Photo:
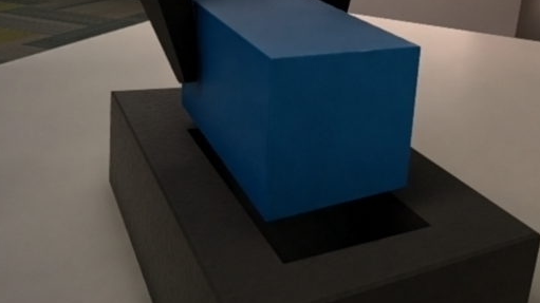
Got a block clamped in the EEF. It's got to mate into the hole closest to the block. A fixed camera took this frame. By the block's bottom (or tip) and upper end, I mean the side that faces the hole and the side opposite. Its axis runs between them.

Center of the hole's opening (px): [294, 172]
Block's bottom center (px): [281, 141]
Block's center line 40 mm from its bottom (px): [286, 14]
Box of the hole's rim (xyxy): [186, 118, 431, 264]
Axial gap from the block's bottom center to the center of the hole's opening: 6.0 mm
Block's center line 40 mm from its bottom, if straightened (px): [292, 14]
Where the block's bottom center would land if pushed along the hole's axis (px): [279, 159]
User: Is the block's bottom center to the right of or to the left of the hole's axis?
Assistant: Left
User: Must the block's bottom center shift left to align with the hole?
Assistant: No
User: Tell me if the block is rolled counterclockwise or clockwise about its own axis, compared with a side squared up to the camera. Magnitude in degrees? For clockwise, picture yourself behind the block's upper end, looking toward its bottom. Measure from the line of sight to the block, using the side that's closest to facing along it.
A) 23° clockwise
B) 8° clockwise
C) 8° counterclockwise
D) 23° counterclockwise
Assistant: D
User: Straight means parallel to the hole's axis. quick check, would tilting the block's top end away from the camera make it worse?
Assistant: no
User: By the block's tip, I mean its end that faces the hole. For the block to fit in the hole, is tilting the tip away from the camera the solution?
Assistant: No
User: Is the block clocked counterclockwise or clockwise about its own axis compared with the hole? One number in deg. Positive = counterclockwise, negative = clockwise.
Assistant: -1
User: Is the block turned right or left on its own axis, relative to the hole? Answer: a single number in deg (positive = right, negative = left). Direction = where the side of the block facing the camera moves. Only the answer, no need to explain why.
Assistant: -1
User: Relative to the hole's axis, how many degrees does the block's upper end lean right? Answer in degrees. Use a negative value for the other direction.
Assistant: -3
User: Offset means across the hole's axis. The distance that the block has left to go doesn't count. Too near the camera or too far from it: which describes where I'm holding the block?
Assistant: Too far from it.
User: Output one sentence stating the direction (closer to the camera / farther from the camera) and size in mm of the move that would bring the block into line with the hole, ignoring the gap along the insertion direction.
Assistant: Move it 8.5 mm closer to the camera.
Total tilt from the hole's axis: 3°
